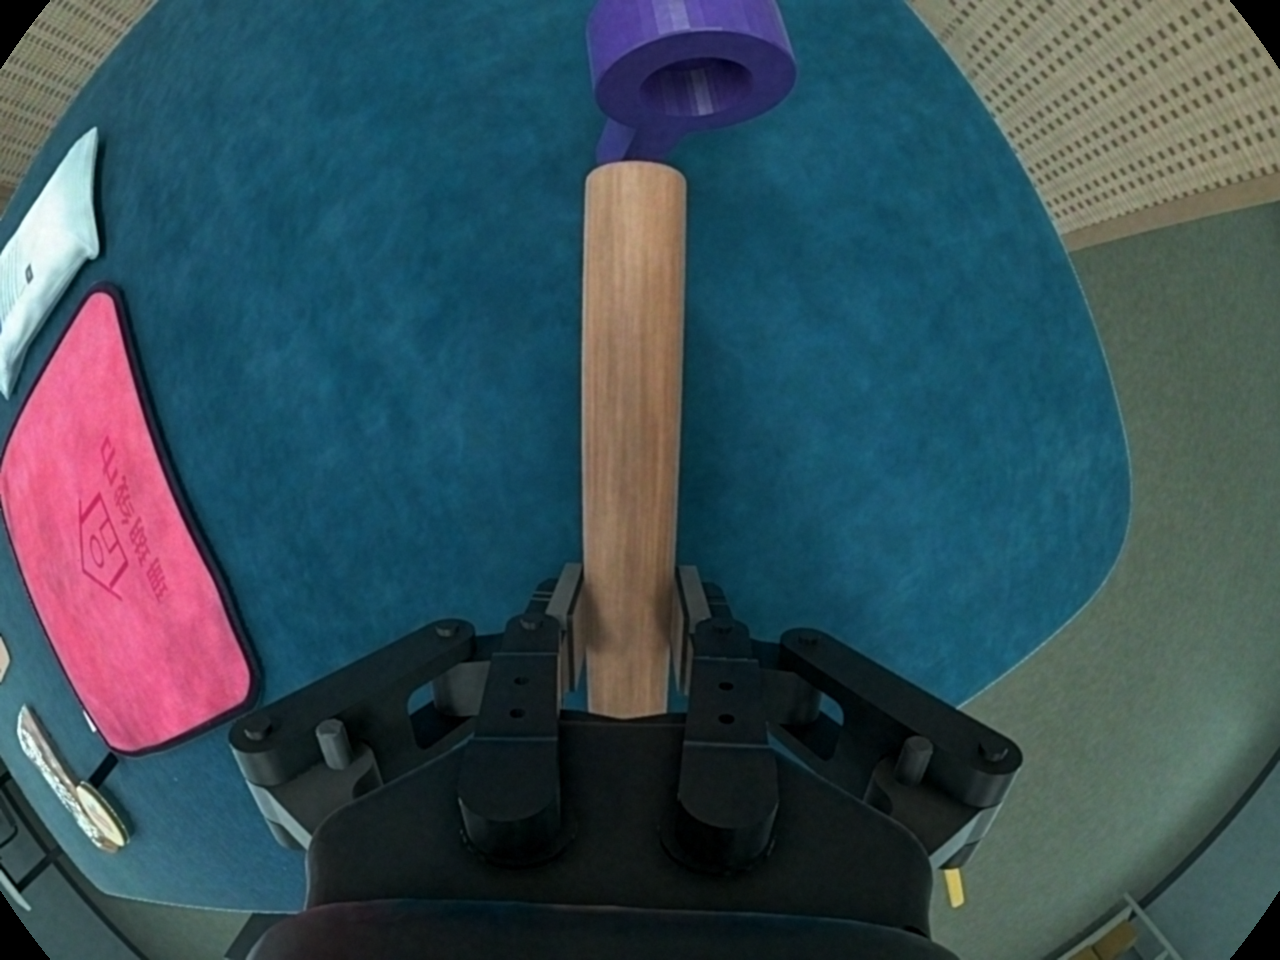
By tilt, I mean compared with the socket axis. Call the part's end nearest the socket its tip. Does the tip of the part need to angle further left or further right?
Further left
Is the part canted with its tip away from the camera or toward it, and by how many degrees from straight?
Tip toward the camera, 5°
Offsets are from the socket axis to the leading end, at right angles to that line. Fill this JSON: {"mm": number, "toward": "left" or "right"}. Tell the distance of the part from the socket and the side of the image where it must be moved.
{"mm": 18.9, "toward": "right"}
